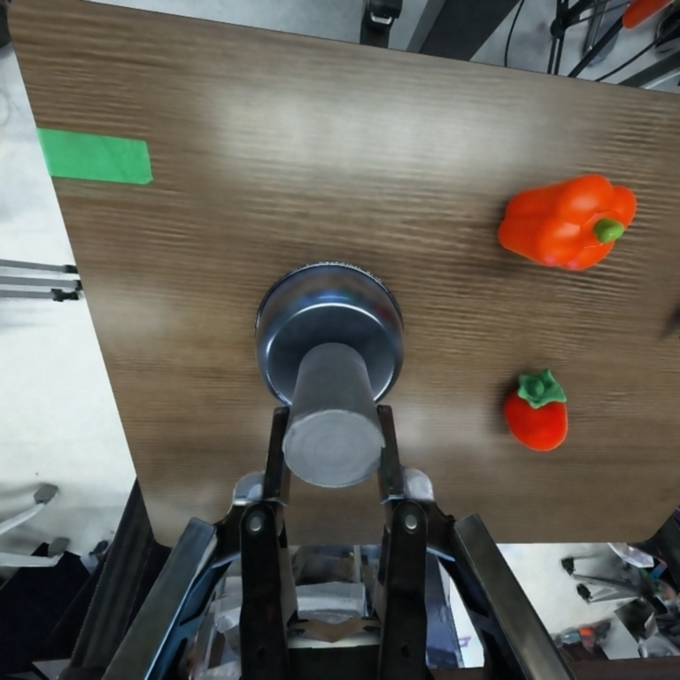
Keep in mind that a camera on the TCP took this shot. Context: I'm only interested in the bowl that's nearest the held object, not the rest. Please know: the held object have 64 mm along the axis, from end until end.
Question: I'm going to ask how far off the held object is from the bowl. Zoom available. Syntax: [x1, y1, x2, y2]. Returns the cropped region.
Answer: [230, 220, 470, 460]
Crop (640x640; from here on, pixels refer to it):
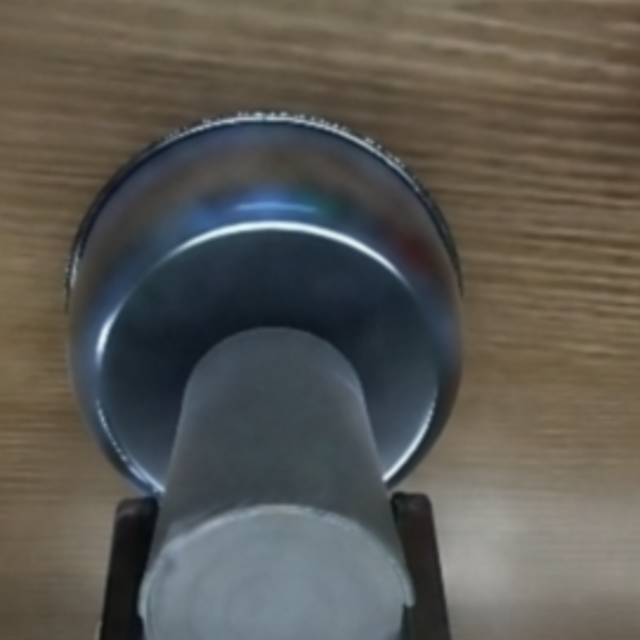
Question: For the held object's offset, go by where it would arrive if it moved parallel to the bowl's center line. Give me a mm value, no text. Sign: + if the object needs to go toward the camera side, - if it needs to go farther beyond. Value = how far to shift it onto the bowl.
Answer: 4
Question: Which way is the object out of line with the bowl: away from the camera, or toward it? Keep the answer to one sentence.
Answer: It is out of line away from the camera.
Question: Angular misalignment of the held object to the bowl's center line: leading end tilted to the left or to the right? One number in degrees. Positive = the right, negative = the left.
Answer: 1
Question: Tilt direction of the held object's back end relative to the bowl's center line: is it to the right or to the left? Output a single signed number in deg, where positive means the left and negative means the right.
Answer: 1
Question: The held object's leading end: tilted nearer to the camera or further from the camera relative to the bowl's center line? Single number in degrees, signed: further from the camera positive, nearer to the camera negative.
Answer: 0
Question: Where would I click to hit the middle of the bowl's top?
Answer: (270, 390)
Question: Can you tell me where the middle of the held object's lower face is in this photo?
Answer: (273, 408)
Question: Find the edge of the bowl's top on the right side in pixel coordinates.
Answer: (445, 379)
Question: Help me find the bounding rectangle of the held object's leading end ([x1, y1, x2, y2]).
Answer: [184, 326, 363, 481]
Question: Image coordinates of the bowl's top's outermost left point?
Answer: (93, 402)
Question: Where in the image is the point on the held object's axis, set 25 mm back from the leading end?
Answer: (274, 470)
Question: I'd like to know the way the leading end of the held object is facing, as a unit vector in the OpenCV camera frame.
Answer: [-0.03, -0.39, 0.92]
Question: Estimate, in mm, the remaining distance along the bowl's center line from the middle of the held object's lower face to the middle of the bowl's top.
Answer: 2 mm
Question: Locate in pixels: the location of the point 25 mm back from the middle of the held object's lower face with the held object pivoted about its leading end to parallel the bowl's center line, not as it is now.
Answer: (277, 469)
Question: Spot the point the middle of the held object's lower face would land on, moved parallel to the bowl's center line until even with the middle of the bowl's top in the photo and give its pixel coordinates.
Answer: (273, 403)
